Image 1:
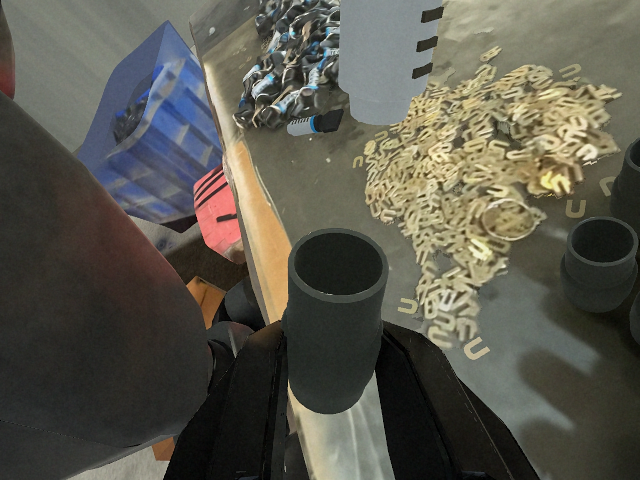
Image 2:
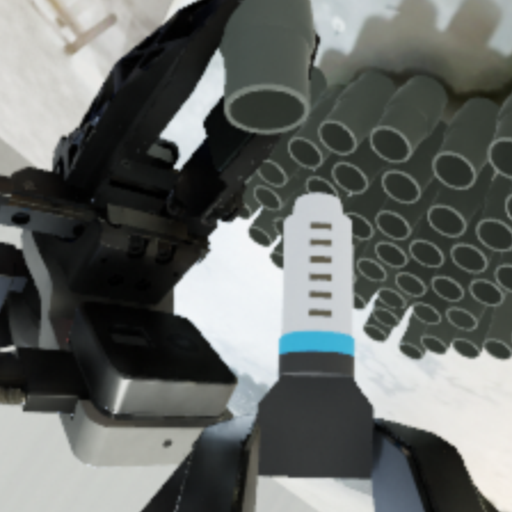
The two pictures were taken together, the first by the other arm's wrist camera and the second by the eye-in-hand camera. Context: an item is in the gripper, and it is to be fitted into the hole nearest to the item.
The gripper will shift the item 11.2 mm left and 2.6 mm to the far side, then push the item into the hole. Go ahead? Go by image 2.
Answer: No. Tilt the item's tail end 2° right, pivoting on its leading end. Then make that move, and slide it straight in.
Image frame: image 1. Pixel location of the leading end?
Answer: (378, 112)
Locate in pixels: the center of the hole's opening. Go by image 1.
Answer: (338, 259)
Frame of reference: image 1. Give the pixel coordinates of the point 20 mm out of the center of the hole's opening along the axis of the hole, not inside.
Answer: (345, 175)
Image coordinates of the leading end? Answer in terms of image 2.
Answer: (318, 203)
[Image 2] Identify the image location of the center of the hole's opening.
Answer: (266, 112)
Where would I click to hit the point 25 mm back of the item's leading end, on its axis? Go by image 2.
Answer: (317, 313)
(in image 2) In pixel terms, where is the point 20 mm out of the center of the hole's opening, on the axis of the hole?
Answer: (267, 182)
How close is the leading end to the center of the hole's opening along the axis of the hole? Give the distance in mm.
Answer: 26.8 mm
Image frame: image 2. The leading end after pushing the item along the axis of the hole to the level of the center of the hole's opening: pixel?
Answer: (313, 105)
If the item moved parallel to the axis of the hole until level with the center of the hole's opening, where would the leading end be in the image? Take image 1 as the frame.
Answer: (362, 229)
